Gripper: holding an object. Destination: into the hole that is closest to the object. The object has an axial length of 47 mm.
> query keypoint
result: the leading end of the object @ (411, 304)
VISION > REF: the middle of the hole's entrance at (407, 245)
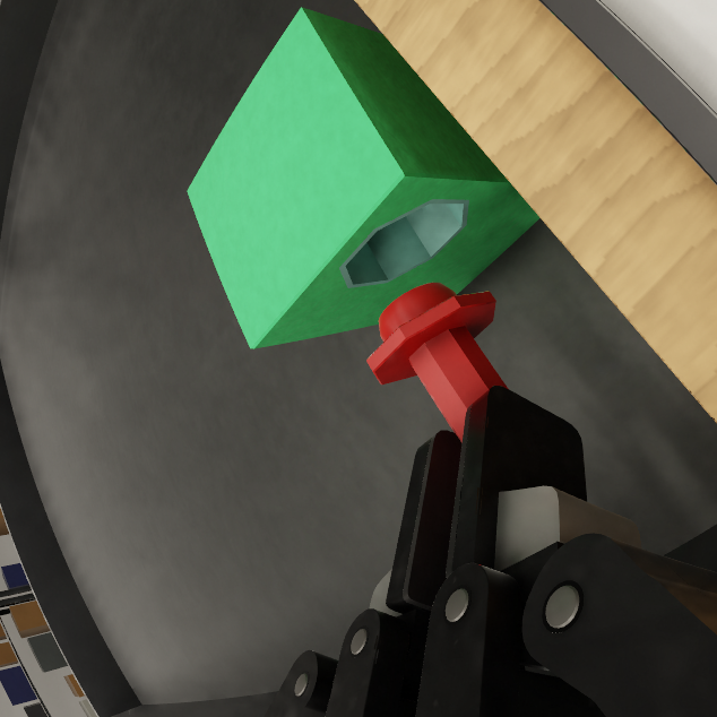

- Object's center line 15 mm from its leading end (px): (449, 363)
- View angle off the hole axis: 69 deg
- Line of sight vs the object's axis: 70 deg
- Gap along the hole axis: 14 mm
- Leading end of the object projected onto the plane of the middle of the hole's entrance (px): (378, 250)
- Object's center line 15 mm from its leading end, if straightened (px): (448, 364)
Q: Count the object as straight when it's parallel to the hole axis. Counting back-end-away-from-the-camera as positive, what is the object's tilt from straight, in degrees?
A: -4 degrees
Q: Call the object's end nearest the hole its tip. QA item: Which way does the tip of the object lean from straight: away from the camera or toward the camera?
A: The tip leans 4° away from the camera.
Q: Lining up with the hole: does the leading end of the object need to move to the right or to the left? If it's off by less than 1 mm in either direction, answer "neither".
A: Right
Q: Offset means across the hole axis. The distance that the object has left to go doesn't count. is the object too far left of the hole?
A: yes
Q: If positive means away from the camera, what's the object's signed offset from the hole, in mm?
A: -6 mm
